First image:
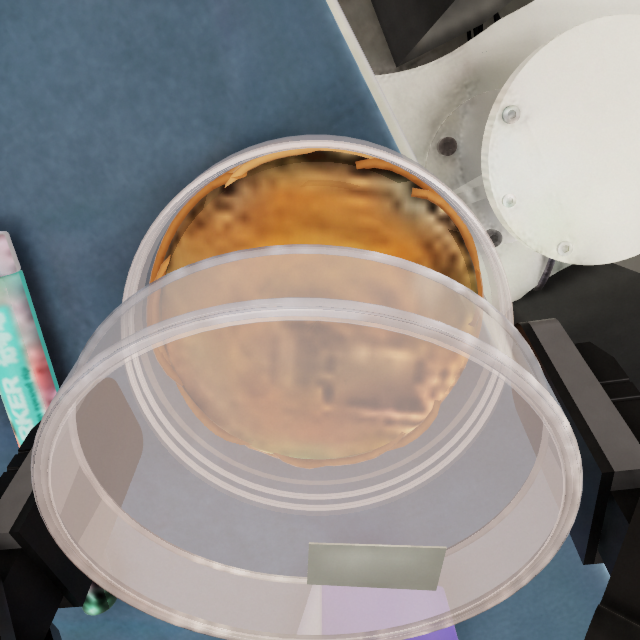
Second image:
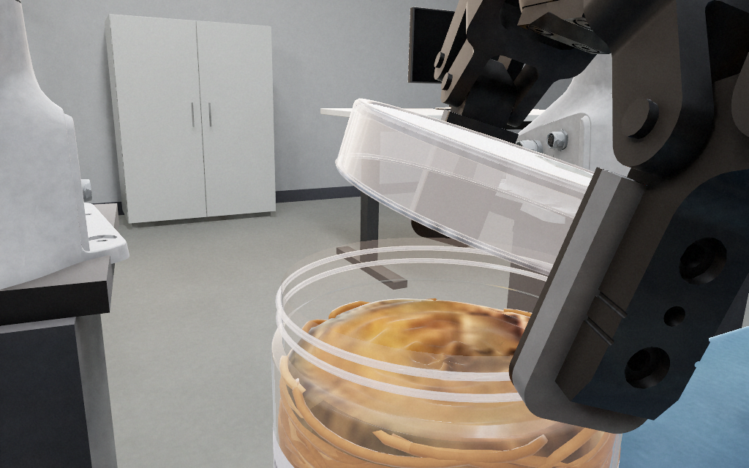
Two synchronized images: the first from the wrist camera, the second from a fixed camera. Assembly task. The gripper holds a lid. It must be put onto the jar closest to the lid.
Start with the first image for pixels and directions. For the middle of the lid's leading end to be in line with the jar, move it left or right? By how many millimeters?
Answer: 0.8 mm right
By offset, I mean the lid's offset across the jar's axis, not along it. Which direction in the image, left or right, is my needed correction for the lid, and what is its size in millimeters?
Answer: Right, 0.8 mm
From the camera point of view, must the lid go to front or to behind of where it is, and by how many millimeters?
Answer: To front, 13.3 mm
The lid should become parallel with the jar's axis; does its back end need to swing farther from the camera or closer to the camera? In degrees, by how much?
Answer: 17° closer
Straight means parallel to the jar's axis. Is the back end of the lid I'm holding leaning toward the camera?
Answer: No.
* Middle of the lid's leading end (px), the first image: (309,453)
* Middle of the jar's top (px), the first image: (317,347)
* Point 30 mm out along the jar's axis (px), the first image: (315,419)
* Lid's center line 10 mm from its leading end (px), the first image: (307,502)
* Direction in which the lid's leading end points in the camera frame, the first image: [0.01, -0.57, 0.82]
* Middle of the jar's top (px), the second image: (447,291)
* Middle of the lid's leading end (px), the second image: (511,219)
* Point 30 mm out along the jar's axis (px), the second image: (454,164)
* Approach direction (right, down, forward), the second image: [-0.02, 0.97, 0.25]
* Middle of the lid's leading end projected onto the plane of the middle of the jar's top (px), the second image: (504,295)
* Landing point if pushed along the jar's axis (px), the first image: (311,406)
